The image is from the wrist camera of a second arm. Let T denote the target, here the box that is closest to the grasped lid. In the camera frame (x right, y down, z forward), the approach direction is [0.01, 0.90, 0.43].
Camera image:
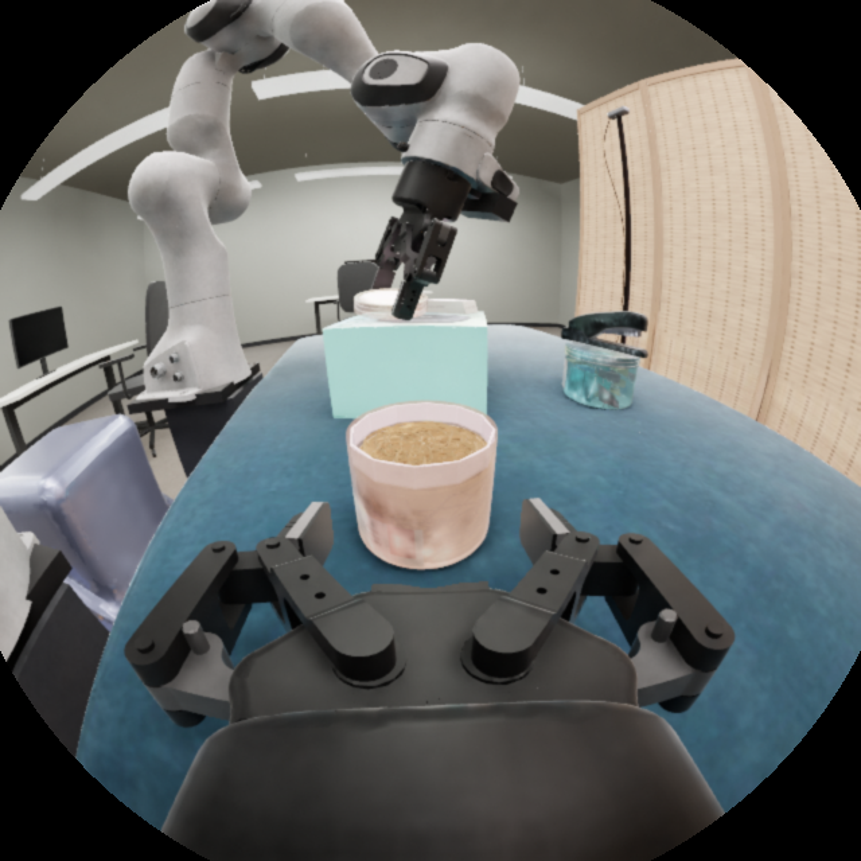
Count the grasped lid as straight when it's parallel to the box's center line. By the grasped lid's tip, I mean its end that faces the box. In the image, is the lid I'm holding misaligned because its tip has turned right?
No
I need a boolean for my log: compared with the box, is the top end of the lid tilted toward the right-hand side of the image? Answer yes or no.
yes
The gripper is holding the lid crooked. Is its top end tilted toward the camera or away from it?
toward
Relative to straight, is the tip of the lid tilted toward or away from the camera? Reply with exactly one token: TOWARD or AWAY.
AWAY
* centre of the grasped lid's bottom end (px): [390, 308]
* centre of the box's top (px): [415, 315]
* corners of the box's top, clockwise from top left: [321, 327], [369, 311], [483, 310], [488, 325]
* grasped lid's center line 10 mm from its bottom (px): [390, 300]
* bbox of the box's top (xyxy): [321, 310, 488, 327]
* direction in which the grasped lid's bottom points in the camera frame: [-0.06, 0.80, 0.59]
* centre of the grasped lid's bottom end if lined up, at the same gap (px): [415, 307]
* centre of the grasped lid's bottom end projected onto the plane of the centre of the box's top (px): [391, 317]
